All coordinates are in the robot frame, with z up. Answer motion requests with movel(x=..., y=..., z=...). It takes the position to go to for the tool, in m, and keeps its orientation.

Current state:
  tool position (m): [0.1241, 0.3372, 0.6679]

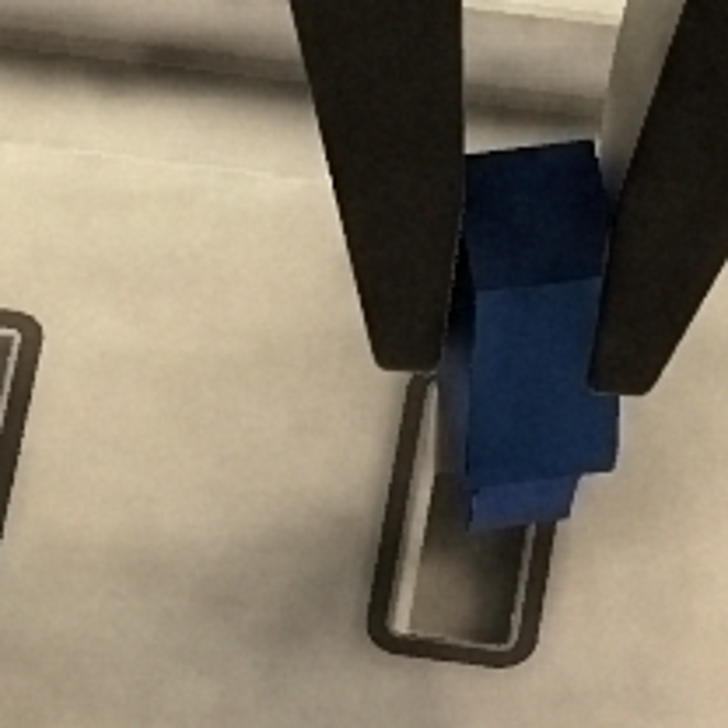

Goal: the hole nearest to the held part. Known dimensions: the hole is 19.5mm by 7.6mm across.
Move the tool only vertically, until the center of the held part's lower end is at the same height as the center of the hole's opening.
movel(x=0.1241, y=0.3372, z=0.6580)
